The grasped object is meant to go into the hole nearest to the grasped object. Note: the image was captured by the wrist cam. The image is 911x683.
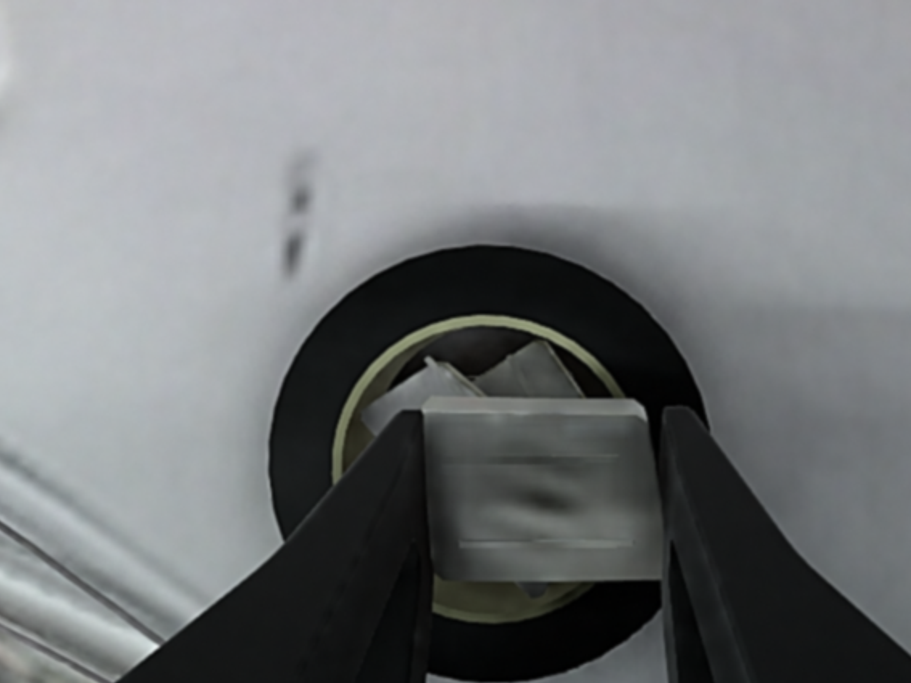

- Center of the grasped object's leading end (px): (547, 477)
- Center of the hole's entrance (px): (486, 473)
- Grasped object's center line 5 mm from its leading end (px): (546, 489)
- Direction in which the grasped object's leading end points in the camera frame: [0.03, -0.07, 1.00]
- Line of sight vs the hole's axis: 11°
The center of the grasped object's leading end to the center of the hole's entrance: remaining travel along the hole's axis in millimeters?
Unclear from nearly end-on: probably 0 to 11 mm. A look from the side would settle it.
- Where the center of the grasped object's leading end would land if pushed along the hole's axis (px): (548, 472)
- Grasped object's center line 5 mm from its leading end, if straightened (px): (546, 485)
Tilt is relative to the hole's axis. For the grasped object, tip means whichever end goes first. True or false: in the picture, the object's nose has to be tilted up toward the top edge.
False
